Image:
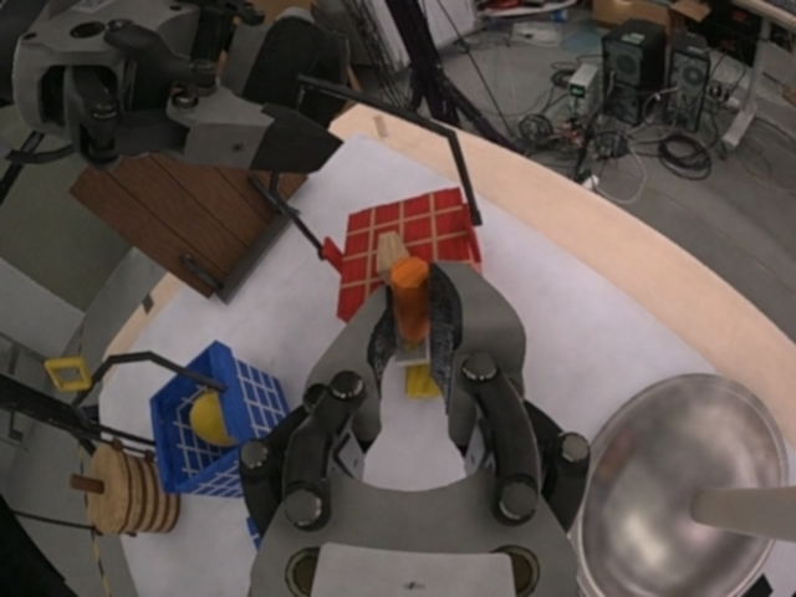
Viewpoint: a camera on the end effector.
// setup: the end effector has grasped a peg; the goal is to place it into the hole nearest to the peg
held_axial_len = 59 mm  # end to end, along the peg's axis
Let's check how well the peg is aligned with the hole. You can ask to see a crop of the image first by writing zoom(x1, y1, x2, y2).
zoom(340, 270, 470, 400)
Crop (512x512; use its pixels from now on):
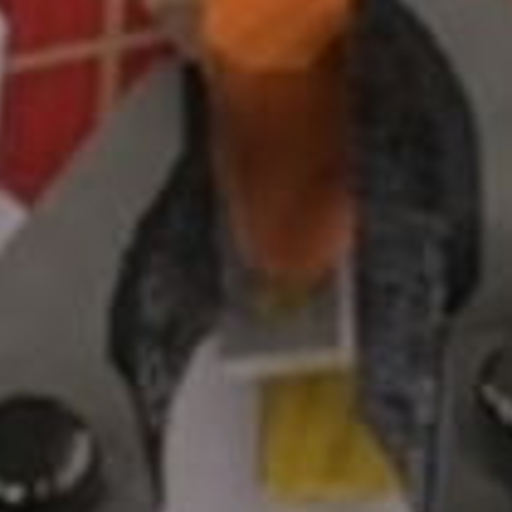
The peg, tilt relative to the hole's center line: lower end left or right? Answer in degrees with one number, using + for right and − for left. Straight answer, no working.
-16
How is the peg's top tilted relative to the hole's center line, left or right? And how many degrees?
right, 16 deg
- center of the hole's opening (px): (278, 287)
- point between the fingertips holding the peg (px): (281, 68)
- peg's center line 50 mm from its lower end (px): (278, 61)
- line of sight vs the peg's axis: 23 deg
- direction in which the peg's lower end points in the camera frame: [0.08, 0.50, 0.86]
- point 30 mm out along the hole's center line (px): (186, 185)
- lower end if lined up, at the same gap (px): (274, 284)
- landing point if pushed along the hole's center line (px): (301, 284)
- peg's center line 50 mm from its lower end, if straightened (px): (130, 82)
